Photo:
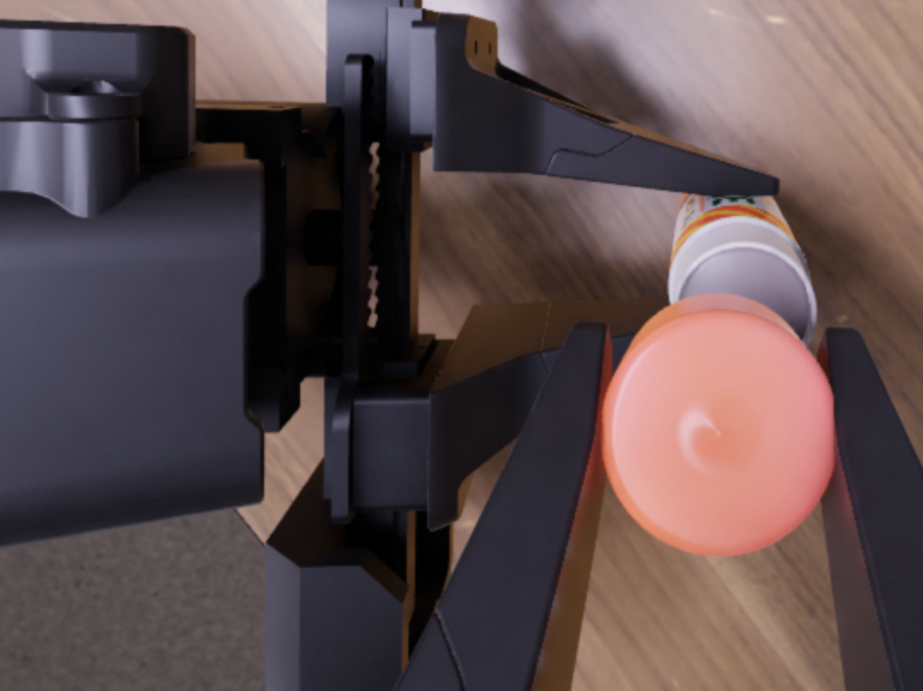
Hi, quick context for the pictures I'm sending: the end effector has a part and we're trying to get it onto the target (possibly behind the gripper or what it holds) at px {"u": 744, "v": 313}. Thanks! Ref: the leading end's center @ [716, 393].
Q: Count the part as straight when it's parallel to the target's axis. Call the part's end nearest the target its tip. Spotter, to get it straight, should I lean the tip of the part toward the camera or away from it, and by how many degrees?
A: Toward the camera, 11°
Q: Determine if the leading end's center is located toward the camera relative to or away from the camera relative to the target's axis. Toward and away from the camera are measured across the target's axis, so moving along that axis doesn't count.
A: away
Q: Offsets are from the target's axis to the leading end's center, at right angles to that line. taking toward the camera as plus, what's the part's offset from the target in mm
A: -3 mm
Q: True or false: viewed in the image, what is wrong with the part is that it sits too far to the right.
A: False
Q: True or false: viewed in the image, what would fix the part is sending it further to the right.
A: True
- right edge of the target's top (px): [817, 304]
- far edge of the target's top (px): [752, 385]
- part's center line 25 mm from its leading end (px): [719, 433]
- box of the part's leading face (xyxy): [617, 292, 815, 496]
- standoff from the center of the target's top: 27 mm
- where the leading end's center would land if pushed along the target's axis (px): [712, 332]
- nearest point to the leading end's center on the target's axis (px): [754, 370]
